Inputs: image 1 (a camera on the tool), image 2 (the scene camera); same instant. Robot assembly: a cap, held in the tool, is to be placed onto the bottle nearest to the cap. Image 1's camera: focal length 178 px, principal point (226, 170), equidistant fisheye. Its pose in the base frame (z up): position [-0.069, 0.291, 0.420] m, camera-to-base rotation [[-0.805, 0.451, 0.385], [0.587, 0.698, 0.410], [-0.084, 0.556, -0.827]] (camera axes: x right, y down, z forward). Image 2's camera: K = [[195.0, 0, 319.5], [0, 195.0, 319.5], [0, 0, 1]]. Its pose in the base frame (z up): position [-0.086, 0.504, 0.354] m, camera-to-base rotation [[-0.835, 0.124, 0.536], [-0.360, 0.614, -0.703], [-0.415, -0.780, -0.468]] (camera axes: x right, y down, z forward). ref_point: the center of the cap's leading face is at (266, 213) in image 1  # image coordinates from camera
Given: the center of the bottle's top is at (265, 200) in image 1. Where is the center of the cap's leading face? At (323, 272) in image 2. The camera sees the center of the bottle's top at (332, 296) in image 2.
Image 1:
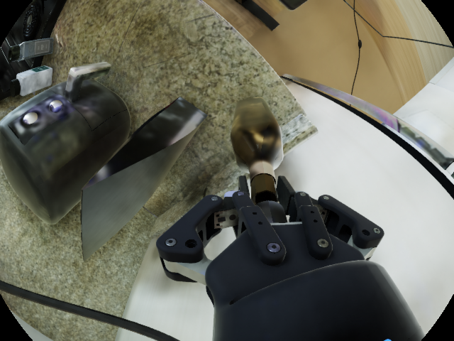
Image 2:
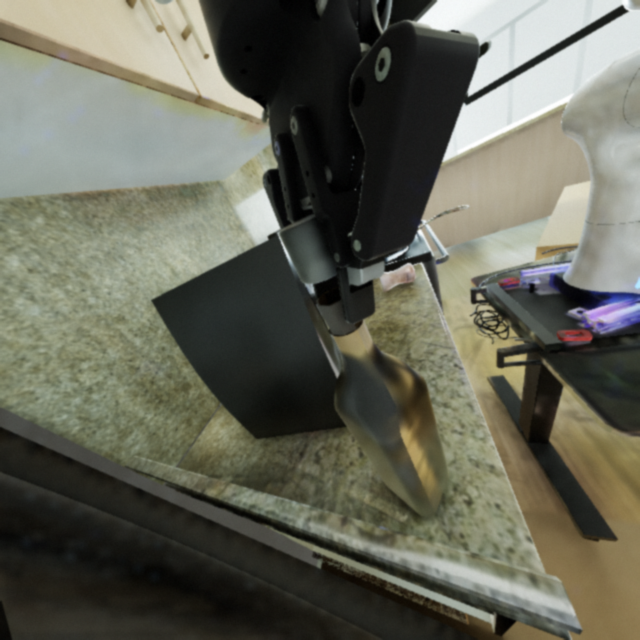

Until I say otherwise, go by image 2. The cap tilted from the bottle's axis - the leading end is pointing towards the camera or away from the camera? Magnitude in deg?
3° away
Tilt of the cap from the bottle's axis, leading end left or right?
Left
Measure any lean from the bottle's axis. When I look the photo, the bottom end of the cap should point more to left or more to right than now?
right
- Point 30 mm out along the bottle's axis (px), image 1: (267, 226)
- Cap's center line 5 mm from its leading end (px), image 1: (266, 217)
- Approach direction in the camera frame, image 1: [0.08, -0.56, 0.83]
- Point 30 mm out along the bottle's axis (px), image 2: (313, 255)
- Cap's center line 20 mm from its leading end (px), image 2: (311, 242)
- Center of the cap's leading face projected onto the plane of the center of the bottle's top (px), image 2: (333, 294)
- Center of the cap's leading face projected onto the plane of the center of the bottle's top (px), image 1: (264, 199)
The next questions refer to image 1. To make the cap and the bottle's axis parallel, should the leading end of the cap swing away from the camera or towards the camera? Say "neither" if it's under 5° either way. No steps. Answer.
neither
